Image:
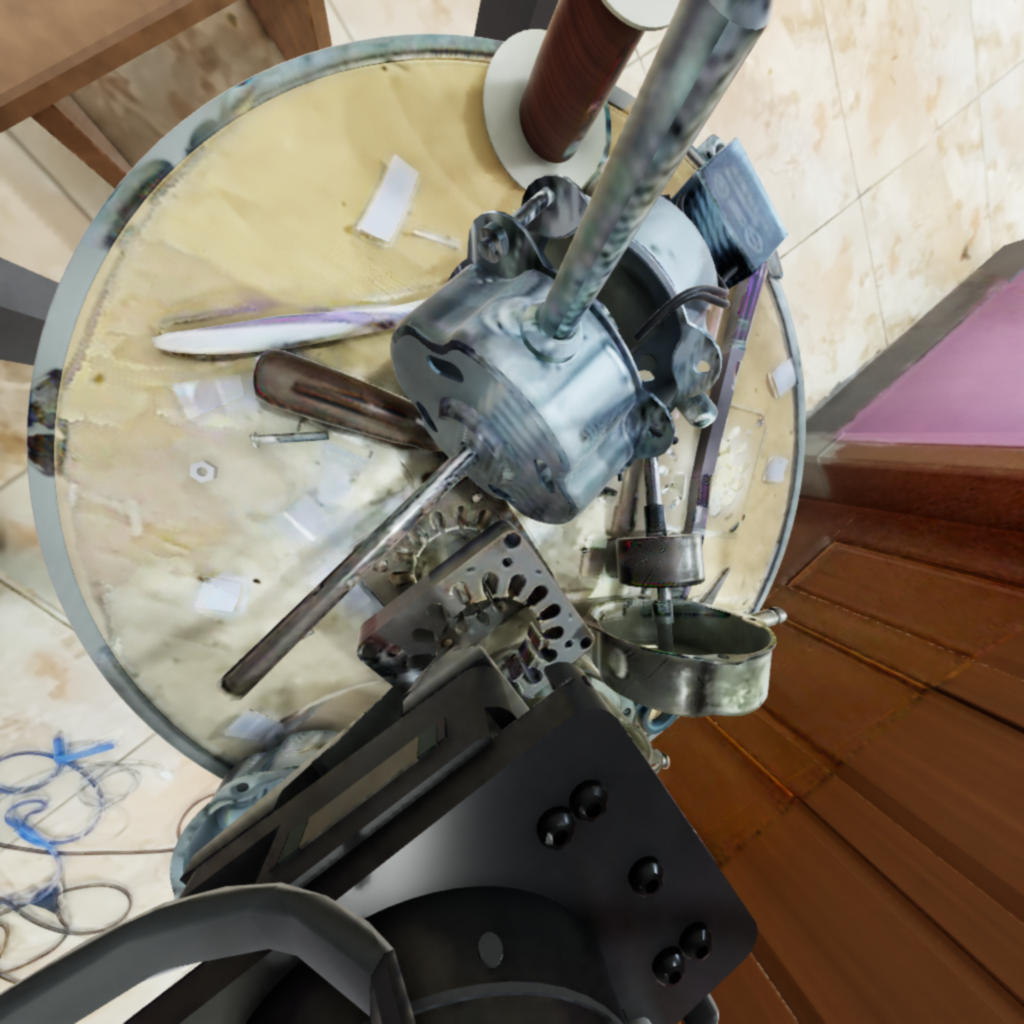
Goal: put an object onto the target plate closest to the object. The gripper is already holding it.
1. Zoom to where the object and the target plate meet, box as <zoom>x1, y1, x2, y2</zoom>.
<zoom>290, 440, 670, 820</zoom>
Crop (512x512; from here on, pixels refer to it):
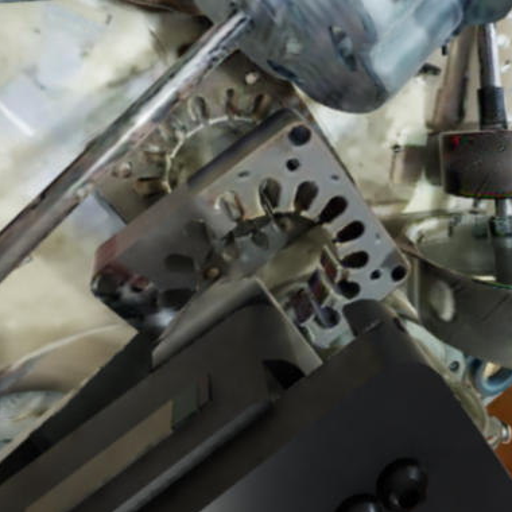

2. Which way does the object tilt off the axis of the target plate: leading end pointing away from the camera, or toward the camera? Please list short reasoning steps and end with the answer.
Leading end at (260, 254)
10 mm back along its center line: (268, 273)
If it were straight, that would be at (267, 271)
The difference has a component of 2.5 px away from the camera
At about 2.79 px/mm, that's 2.5 / 2.79 = 0.9 mm
Its tail end leans asin(0.9 / 10) = 5° that way, so its leading end points toward the camera
Answer: Toward

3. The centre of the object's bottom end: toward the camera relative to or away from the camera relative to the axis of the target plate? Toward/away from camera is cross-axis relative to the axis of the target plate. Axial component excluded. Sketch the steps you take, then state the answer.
Leading end at (260, 254), target plate at (231, 179)
Gap along the axis ≈ 21.2 mm
Pushed straight on, it lands at (247, 224)
Its miss has a component of 48.1 px away from the camera
Scale that way ≈ 2.5 px/mm
Offset = 48.1 / 2.5 = 19.2 mm
Answer: Away

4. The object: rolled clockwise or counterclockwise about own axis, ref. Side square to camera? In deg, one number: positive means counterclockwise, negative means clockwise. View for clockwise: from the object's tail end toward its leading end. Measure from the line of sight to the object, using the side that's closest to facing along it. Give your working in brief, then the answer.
Across its leading end, its midline runs from (167, 327) to (349, 183)
Square to the camera, that would run from (149, 306) to (360, 206)
So it's rolled about 16° counterclockwise
Answer: +16

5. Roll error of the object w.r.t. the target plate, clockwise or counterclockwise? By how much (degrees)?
Counterclockwise, 3 degrees

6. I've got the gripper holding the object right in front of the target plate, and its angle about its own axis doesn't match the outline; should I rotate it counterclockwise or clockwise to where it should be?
Rotate it 3° clockwise.

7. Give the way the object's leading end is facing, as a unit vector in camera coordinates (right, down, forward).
[-0.32, -0.29, 0.90]

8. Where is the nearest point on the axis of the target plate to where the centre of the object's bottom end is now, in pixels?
(242, 203)
